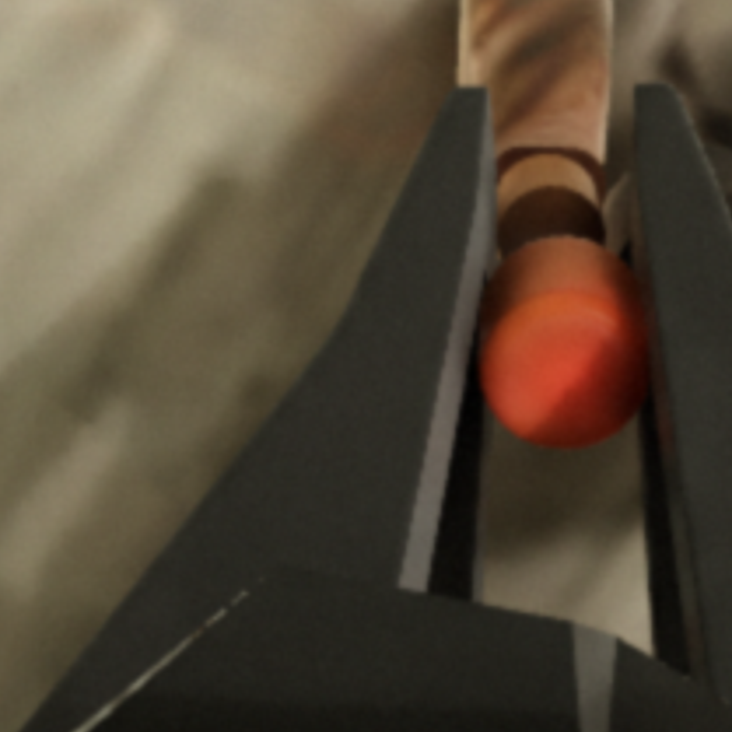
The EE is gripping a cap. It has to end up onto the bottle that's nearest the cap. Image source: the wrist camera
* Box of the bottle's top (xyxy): [496, 185, 605, 287]
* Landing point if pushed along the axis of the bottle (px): (550, 237)
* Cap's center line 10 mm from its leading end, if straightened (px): (571, 362)
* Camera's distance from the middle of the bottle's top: 14.8 cm
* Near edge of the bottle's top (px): (542, 186)
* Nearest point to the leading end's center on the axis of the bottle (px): (563, 310)
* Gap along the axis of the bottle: 16.8 mm

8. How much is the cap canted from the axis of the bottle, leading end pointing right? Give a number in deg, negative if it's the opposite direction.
3

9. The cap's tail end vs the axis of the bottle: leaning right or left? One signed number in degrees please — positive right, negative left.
-3
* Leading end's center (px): (562, 310)
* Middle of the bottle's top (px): (551, 237)
